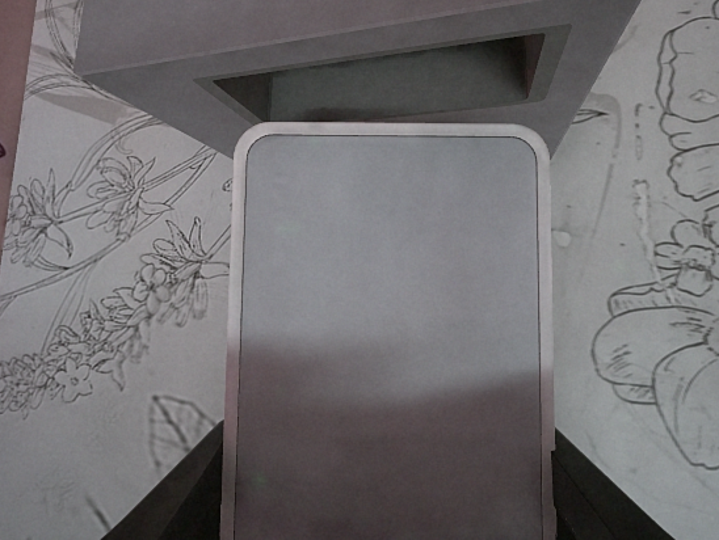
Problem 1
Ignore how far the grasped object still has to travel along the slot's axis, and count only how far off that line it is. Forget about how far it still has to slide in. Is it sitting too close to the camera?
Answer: No
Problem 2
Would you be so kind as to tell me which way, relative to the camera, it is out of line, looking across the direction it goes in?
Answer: Away from the camera
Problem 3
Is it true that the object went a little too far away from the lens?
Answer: Yes
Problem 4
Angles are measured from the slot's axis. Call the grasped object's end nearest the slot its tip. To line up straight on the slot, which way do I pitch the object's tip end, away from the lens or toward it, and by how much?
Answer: Away from the lens, 5°
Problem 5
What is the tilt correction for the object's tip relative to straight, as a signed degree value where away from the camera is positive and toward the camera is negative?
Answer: +5°
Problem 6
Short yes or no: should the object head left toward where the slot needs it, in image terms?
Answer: Yes
